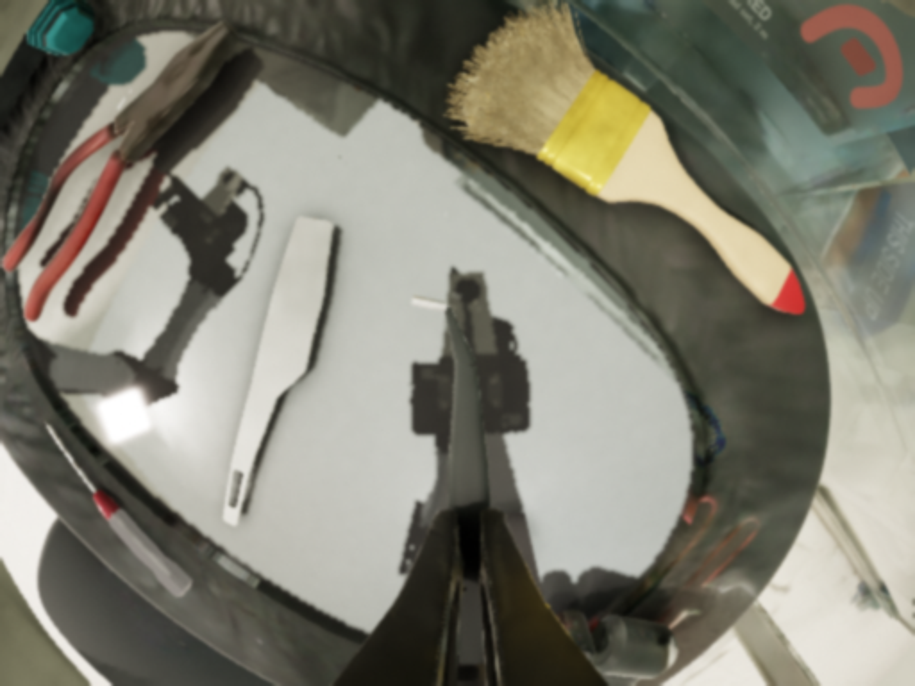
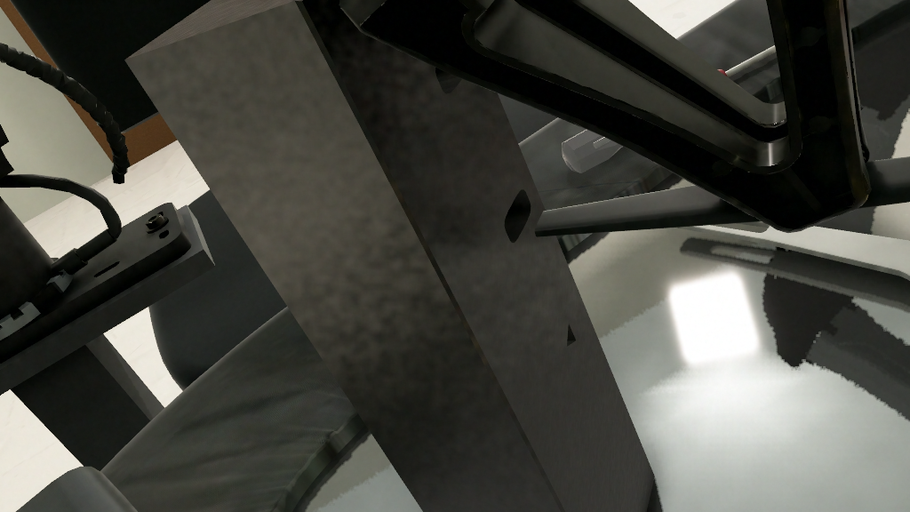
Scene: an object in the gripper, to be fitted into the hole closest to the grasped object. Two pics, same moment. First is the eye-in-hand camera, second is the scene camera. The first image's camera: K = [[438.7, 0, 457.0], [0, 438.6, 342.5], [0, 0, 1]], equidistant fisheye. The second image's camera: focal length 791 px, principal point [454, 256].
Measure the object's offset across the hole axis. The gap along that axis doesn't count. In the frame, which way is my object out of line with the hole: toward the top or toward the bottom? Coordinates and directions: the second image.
bottom

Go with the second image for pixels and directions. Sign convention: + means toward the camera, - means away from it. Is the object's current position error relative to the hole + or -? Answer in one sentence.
The error is +.

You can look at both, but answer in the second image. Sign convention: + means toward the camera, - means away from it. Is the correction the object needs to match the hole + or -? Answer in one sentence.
The correction is -.

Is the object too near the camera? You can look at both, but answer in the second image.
Yes
